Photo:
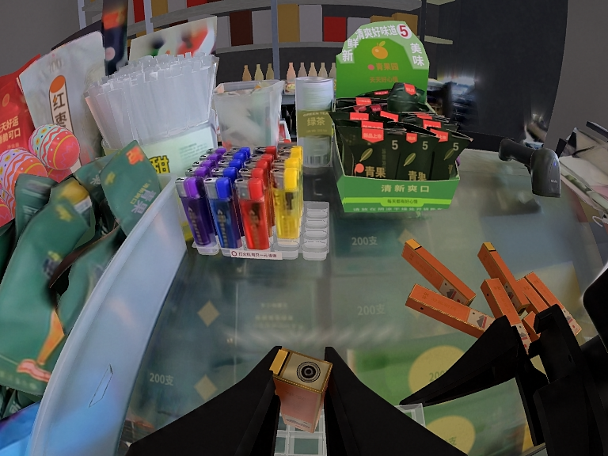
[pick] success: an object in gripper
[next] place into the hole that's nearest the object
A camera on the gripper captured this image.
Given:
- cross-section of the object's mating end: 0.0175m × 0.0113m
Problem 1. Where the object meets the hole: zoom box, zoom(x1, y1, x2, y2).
zoom(260, 356, 360, 456)
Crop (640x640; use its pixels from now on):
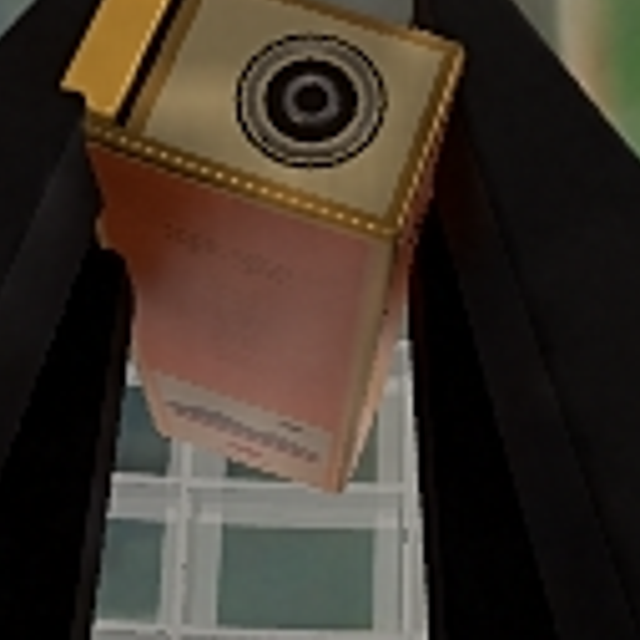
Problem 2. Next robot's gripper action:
Roll the object 19° counterclockwise, as seen from its rear end. Move the object 2.6 mm right. Then guide it straight in.
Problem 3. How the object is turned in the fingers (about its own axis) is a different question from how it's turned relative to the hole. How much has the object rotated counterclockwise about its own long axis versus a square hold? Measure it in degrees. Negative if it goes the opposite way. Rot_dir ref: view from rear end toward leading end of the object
-19
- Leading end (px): [270, 410]
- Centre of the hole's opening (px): [300, 414]
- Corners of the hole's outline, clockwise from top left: [199, 345], [403, 348], [404, 482], [193, 479]
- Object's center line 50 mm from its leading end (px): [267, 260]
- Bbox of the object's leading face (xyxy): [153, 323, 385, 497]
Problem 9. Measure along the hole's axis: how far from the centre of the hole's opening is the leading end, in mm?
Unclear when looking along the axis: probably 0 to 4 mm. A look from the side would help.
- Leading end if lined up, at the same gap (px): [300, 413]
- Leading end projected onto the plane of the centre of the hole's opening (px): [270, 412]
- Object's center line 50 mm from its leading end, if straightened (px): [253, 243]
